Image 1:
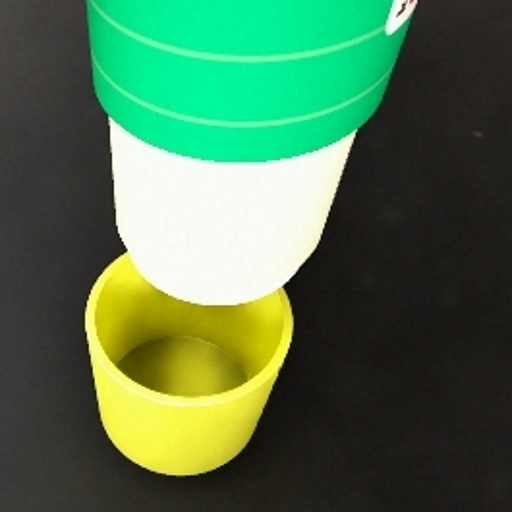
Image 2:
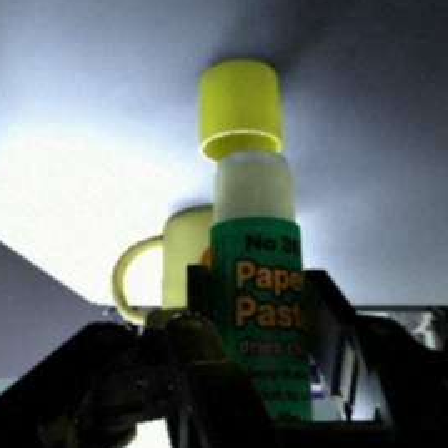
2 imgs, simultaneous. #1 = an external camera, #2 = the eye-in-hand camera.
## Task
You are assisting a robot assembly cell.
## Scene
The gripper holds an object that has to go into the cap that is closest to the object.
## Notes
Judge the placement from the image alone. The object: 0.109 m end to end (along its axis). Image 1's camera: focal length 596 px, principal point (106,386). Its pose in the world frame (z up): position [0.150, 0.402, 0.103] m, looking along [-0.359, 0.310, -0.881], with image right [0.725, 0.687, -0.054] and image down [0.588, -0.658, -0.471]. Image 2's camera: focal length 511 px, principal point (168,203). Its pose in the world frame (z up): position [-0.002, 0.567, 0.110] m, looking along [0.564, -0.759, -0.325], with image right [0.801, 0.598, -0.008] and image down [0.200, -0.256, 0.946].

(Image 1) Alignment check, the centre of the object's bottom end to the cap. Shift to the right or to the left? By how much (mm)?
2.3 mm left
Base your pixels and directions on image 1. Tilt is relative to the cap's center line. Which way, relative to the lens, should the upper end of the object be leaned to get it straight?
Toward the lens
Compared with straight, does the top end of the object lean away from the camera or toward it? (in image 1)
away
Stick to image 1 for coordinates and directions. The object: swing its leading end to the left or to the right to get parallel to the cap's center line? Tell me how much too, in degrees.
1 degree left
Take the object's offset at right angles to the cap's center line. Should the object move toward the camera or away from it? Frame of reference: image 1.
toward
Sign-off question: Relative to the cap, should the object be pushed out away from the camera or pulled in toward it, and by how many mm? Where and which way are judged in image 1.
In toward the camera, 7.1 mm
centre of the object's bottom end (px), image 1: (214,237)
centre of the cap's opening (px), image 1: (188,314)
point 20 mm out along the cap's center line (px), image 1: (199,216)
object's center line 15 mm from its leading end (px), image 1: (226,146)
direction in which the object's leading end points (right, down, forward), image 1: [0.07, 0.50, 0.86]
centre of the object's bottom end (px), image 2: (251,164)
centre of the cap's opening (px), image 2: (240,149)
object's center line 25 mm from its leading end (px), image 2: (254,232)
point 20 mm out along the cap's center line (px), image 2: (242,200)
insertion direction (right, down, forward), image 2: [0.01, -0.95, 0.32]
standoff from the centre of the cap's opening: 8.9 mm
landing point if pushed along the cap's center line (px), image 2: (250,141)
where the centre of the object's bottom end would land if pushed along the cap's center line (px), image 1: (208,278)
